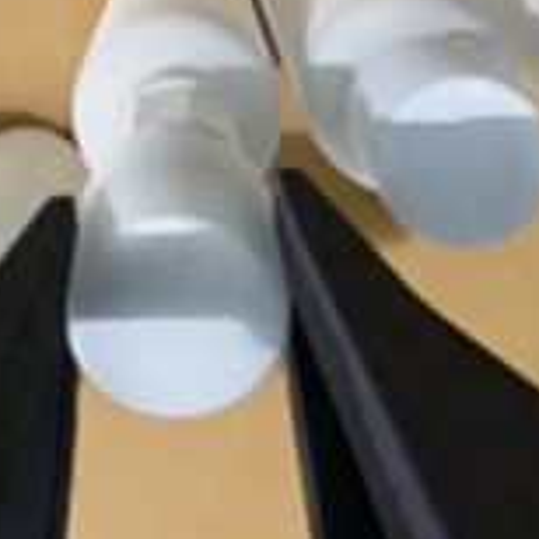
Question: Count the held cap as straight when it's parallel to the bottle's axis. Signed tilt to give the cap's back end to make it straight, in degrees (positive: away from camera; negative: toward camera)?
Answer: -5°
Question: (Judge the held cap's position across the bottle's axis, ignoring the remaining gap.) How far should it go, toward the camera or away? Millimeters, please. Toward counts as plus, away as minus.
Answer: +1.5 mm
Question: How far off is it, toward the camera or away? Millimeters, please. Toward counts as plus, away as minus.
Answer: -1.5 mm
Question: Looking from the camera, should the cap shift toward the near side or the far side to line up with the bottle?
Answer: Near side
